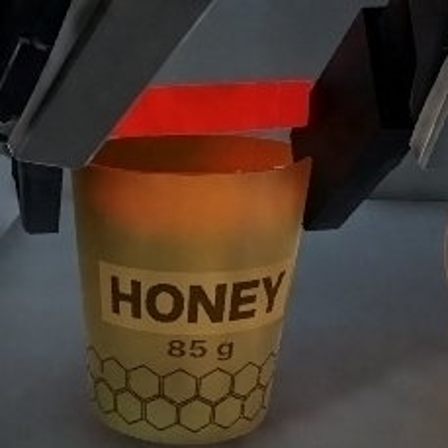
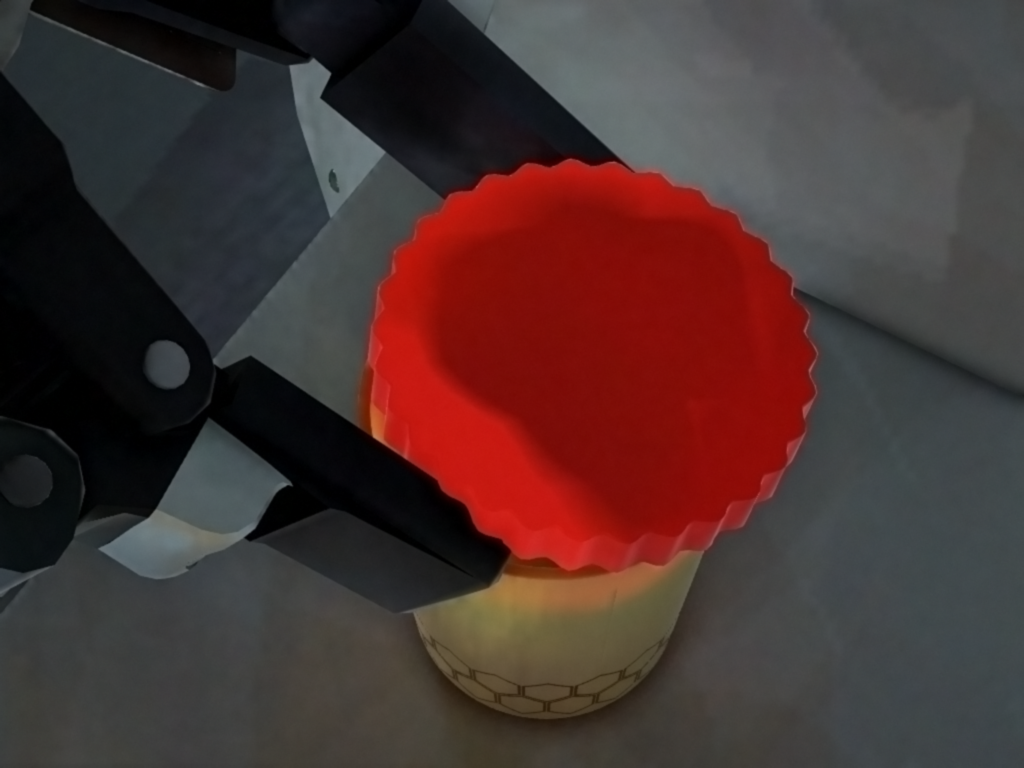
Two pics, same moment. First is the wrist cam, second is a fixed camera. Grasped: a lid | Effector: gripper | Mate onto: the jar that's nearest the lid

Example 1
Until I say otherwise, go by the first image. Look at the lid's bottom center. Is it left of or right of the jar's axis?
left
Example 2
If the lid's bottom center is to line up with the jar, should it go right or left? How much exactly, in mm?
right, 3.6 mm
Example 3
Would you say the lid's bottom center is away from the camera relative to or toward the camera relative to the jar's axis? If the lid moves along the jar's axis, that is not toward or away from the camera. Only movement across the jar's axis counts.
away
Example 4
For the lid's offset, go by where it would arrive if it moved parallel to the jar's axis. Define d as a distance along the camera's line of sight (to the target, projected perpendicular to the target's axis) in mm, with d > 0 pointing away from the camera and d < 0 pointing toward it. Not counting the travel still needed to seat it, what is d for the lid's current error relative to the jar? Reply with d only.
2.6
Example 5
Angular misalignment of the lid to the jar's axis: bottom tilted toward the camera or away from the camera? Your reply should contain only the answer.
toward
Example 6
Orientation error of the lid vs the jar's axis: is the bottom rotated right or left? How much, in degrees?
right, 2 degrees
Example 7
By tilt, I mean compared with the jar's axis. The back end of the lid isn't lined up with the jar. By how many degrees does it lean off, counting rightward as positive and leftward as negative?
-2°
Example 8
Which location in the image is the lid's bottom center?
(171, 130)
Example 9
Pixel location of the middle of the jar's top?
(189, 151)
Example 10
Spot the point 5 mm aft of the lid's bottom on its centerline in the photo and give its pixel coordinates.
(171, 102)
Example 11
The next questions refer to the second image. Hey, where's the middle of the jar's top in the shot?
(552, 402)
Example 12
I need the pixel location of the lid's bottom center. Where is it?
(587, 373)
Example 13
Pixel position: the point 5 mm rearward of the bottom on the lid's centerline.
(594, 350)
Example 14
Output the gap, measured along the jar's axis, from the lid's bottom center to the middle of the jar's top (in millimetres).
3.5 mm
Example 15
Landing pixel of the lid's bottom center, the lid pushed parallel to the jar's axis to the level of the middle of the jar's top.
(586, 389)
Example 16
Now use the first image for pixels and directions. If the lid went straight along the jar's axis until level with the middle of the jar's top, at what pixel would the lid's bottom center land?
(170, 149)
